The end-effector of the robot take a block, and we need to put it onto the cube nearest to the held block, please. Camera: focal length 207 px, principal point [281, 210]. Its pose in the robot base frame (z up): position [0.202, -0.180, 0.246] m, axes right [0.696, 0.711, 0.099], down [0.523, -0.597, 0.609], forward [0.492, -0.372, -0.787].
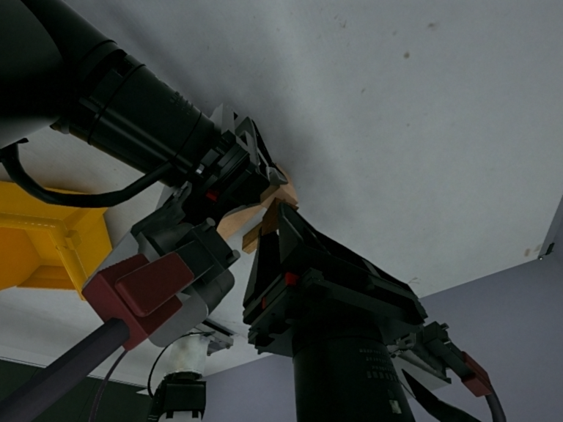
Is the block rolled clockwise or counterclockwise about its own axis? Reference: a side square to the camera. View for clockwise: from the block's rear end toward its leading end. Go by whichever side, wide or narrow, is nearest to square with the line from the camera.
Clockwise
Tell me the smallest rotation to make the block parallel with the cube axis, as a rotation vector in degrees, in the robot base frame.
[-2, 2, 0]
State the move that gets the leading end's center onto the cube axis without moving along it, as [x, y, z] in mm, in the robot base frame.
[0.6, 0.5, 0.0]
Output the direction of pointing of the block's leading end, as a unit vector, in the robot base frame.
[0.04, 0.03, -1.00]
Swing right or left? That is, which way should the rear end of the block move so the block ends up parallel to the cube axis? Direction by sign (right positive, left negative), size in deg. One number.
2.9
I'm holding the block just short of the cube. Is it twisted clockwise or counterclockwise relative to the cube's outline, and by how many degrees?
Counterclockwise, 17.8 degrees.
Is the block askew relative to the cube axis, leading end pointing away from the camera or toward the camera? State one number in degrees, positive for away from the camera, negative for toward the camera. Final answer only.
0.5
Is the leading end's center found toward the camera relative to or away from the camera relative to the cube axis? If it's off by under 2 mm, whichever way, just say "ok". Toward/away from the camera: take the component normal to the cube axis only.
ok
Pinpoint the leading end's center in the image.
[280, 212]
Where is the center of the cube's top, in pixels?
[279, 203]
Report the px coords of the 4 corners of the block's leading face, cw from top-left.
[275, 196], [299, 206], [285, 226], [262, 217]
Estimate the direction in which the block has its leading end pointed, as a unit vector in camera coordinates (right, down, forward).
[-0.05, -0.61, 0.79]
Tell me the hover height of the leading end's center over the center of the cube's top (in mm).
15 mm
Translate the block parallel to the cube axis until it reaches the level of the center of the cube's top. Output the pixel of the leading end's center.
[279, 203]
